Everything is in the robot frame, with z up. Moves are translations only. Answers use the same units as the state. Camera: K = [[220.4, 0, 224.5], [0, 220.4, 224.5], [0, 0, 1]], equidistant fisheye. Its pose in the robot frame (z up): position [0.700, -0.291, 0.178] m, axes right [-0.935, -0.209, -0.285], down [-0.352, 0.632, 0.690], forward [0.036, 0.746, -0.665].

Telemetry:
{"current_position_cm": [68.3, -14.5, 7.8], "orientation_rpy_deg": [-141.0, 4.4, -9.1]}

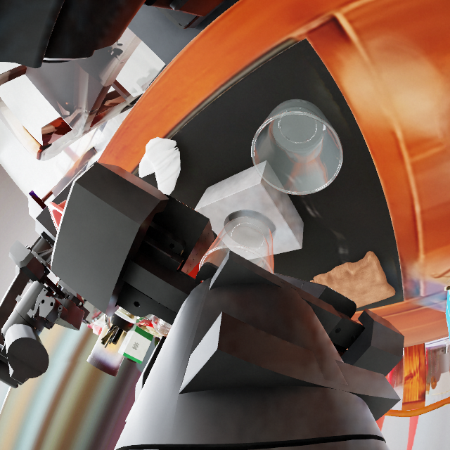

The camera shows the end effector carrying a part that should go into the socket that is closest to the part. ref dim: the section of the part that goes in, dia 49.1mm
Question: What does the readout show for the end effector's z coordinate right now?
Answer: 7.8
